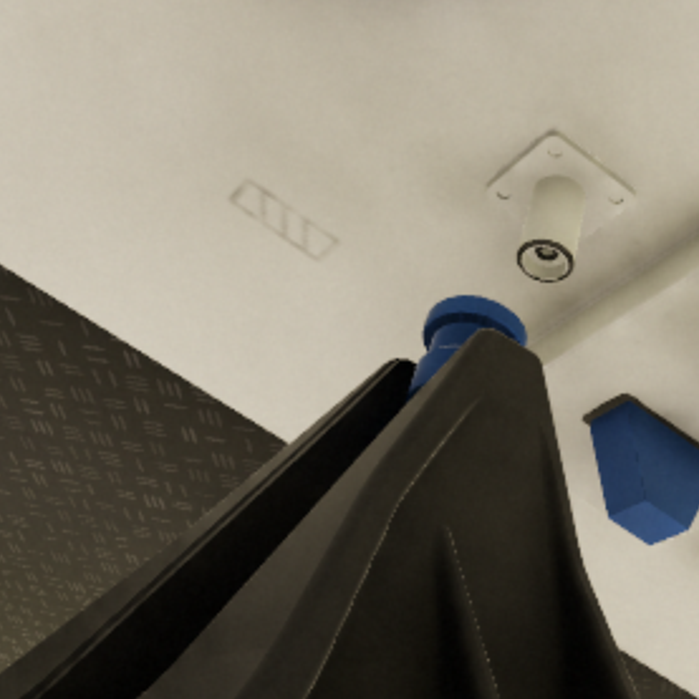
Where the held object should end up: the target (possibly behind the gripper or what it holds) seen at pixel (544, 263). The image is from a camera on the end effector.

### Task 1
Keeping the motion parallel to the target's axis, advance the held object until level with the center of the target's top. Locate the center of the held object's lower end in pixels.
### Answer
(489, 281)
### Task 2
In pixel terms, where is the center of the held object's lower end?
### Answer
(476, 328)
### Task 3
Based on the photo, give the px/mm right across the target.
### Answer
7.0
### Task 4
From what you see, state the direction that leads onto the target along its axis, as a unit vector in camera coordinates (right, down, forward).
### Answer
[0.22, -0.61, 0.76]
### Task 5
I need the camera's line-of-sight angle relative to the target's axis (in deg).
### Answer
45°
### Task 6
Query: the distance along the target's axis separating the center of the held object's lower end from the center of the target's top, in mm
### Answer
9.5 mm
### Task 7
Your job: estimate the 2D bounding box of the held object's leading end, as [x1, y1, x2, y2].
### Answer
[426, 292, 527, 363]
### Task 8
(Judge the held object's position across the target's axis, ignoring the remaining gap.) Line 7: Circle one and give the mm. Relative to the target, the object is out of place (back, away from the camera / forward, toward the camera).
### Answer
Back, away from the camera, 6.6 mm
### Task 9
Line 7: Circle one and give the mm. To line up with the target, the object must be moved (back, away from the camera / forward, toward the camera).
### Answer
Forward, toward the camera, 6.6 mm
